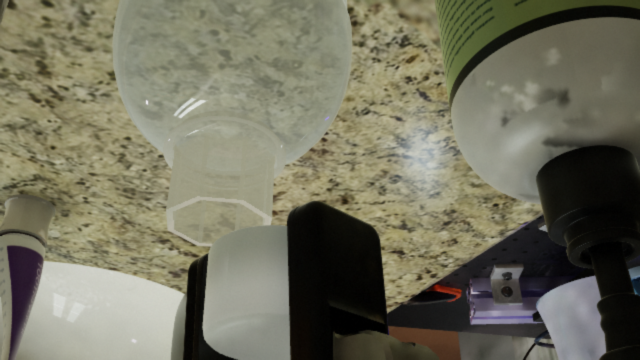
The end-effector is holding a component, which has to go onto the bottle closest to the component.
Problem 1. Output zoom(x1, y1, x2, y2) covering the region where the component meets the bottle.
zoom(120, 30, 450, 360)
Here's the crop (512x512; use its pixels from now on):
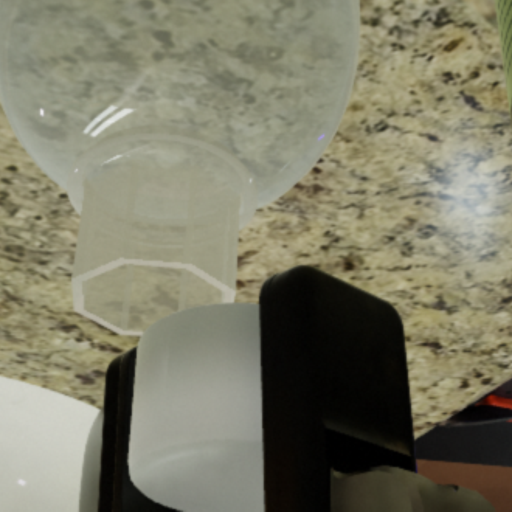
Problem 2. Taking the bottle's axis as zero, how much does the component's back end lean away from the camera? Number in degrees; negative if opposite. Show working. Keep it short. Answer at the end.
Leading end at x=243, y=352
10 mm back along its center line: x=241, y=420
If it were straight, that would be at x=241, y=421
The difference has a component of 0.2 px nearer to the camera
At about 2.9 px/mm, that's 0.2 / 2.9 = 0.1 mm
Its back end leans asin(0.1 / 10) = 1° that way, so its leading end points further from the camera
Answer: -1
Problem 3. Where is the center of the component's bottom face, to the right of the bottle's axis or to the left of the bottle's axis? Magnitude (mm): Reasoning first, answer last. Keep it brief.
Leading end at x=243, y=352, bottle at x=152, y=301
Gap along the axis ≈ 6.5 mm
Pushed straight on, it lands at x=245, y=311
Its miss has a component of 92.9 px to the right
Scale that way ≈ 7.17 px/mm
Offset = 92.9 / 7.17 = 13.0 mm
Answer: 13.0 mm right
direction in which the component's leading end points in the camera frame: [0.00, -0.84, 0.55]
